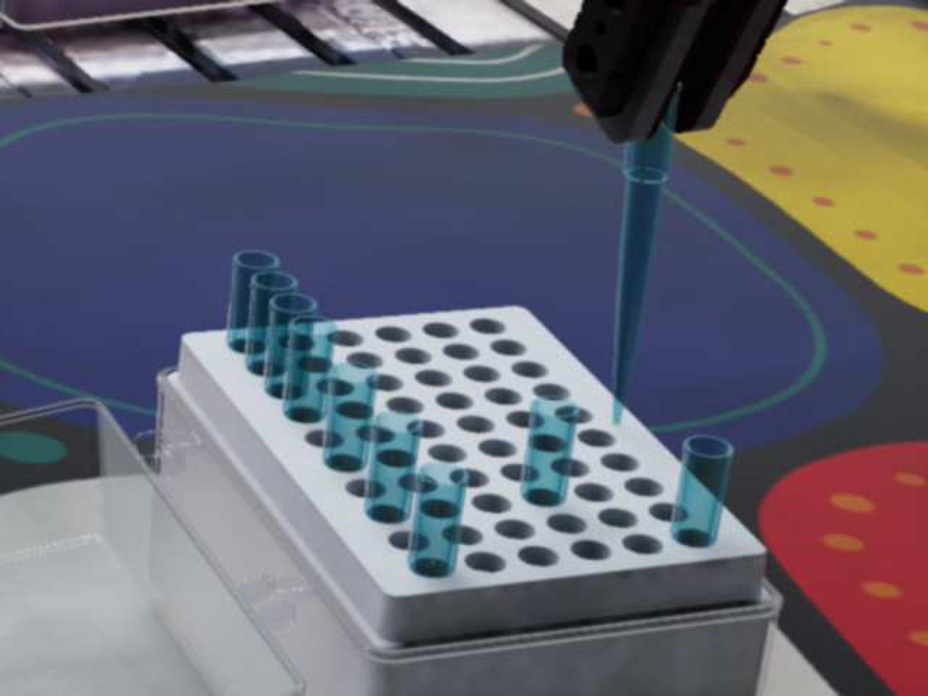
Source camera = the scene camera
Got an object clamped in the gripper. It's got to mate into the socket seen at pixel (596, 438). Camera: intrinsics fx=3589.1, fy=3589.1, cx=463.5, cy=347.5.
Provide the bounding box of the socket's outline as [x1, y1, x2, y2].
[577, 429, 616, 446]
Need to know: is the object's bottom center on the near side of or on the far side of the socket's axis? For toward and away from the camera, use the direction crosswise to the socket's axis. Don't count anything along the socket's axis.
far side
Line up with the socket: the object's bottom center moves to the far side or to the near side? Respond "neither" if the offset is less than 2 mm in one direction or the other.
near side
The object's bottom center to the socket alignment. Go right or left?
left
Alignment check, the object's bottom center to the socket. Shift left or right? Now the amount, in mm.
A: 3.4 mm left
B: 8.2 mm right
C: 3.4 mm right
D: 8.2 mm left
A
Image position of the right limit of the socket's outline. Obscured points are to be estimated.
(616, 440)
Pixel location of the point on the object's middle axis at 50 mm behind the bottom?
(644, 185)
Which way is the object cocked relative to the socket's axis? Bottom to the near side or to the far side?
near side
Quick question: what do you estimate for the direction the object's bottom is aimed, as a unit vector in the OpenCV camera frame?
[-0.09, 0.92, 0.38]
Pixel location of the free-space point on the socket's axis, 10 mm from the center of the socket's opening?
(603, 391)
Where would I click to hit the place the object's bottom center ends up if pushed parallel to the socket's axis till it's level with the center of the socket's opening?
(616, 425)
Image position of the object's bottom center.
(616, 424)
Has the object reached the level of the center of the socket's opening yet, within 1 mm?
yes
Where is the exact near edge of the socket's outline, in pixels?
(595, 446)
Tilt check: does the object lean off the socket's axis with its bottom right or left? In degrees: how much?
right, 1 deg
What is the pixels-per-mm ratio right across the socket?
5.1
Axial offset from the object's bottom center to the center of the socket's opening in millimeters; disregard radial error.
0.2 mm
